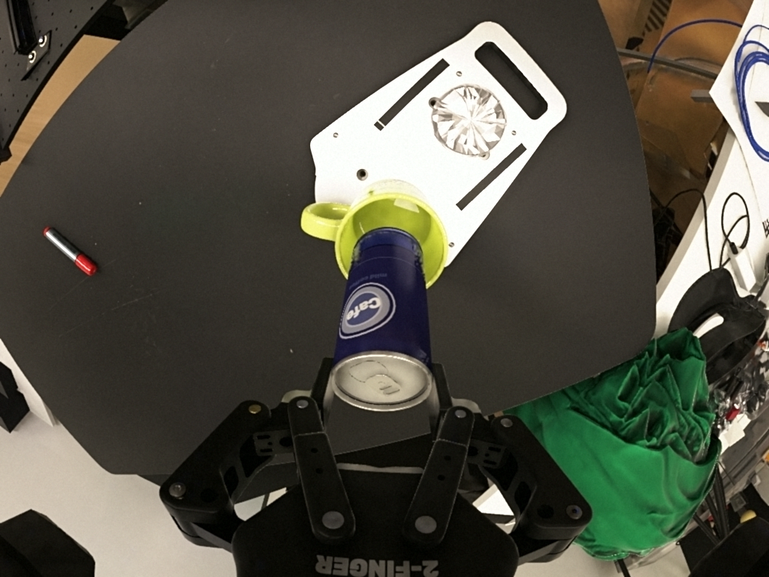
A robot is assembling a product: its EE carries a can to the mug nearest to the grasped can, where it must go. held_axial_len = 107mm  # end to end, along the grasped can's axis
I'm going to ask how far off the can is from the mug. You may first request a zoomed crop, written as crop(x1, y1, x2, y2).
crop(220, 160, 560, 500)
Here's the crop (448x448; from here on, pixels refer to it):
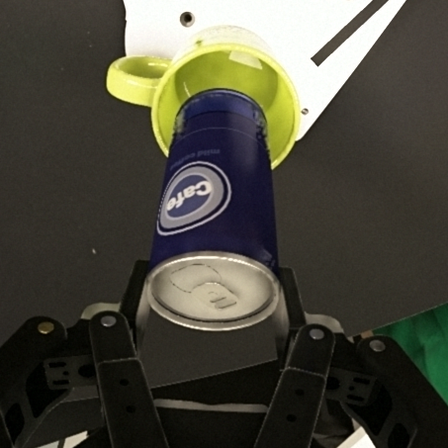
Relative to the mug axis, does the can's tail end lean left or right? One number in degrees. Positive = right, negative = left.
-0.8
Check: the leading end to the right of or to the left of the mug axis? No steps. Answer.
Left
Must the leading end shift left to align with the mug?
No
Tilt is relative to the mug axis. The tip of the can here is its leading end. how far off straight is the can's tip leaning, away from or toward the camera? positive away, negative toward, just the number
-15.7°
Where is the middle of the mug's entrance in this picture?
(226, 118)
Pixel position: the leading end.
(220, 127)
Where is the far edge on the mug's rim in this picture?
(224, 180)
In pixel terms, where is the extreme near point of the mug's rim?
(227, 49)
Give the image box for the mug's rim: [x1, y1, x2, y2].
[157, 50, 295, 180]
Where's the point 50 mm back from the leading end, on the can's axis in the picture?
(217, 192)
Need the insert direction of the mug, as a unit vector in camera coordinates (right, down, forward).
[0.02, -0.43, 0.90]
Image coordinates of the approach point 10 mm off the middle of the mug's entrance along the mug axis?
(226, 124)
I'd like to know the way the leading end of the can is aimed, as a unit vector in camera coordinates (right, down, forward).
[0.04, -0.66, 0.75]
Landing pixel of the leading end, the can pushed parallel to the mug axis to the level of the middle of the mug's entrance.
(221, 118)
